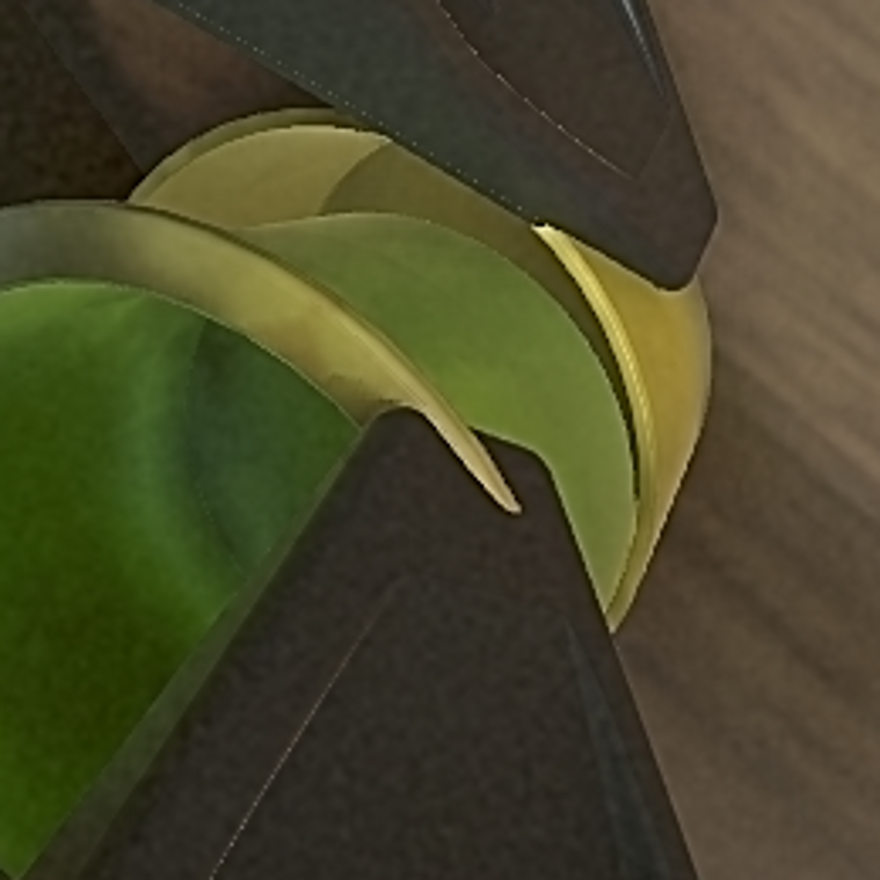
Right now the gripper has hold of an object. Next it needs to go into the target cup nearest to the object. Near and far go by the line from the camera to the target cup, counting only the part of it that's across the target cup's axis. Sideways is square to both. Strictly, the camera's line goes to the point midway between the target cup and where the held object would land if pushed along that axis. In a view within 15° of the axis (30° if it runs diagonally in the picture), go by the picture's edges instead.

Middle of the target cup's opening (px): x=340, y=439
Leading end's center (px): x=395, y=459
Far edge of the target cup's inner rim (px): x=152, y=572
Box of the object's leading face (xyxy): [179, 208, 637, 687]
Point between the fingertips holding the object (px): x=139, y=609
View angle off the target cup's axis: 36 degrees
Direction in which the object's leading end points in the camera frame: [0.52, -0.31, 0.80]
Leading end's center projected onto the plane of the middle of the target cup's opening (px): x=399, y=456
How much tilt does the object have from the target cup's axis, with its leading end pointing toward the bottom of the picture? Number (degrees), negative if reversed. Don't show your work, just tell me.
-1
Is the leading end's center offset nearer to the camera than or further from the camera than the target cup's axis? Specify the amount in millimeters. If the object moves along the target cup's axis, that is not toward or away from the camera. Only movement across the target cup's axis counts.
3.7 mm nearer
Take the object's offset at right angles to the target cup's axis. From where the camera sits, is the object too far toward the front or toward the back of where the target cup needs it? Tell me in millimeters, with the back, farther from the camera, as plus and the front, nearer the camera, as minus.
-3.7 mm
